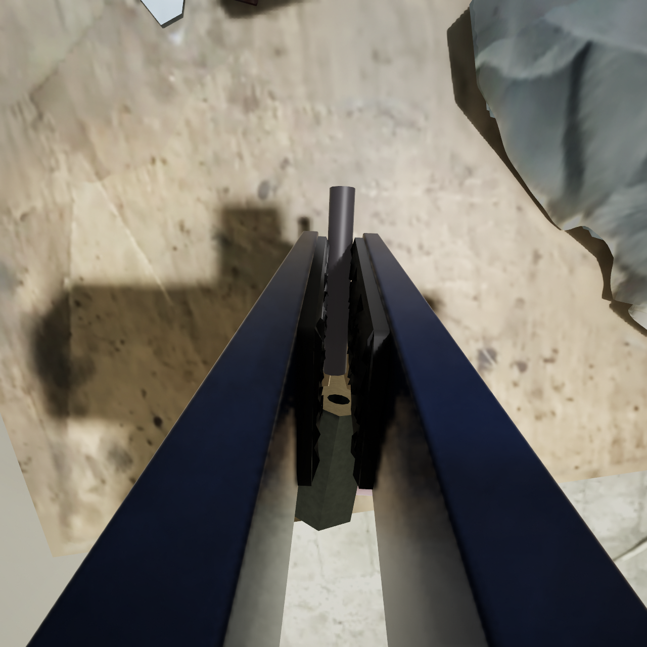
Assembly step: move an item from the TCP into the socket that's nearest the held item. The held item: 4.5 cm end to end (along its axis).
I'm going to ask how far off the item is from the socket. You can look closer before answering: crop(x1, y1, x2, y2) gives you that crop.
crop(230, 220, 440, 430)
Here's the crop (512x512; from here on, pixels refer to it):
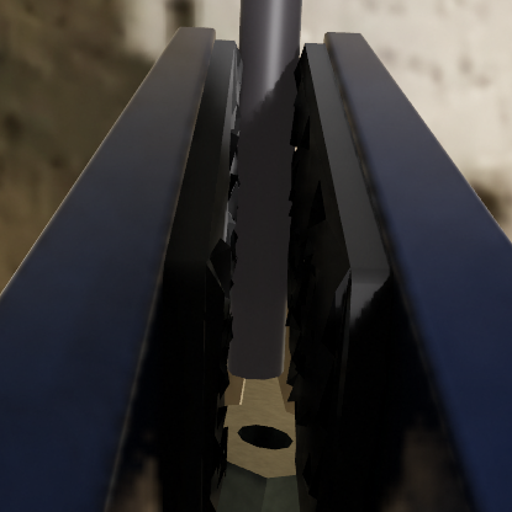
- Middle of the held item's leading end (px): (255, 370)
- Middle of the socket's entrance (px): (265, 436)
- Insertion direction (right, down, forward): [-0.16, 0.96, 0.21]
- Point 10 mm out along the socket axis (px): (279, 356)
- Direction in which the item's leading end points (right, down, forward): [-0.03, 0.98, 0.21]
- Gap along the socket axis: 10.6 mm
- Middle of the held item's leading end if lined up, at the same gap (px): (280, 351)
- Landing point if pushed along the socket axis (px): (239, 461)

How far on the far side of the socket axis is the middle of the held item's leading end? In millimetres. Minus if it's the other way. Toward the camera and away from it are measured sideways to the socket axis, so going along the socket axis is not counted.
-7.8

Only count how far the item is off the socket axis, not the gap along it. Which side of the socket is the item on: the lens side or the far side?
the lens side

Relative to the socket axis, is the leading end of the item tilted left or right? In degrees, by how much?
Right, 7°
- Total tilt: 7°
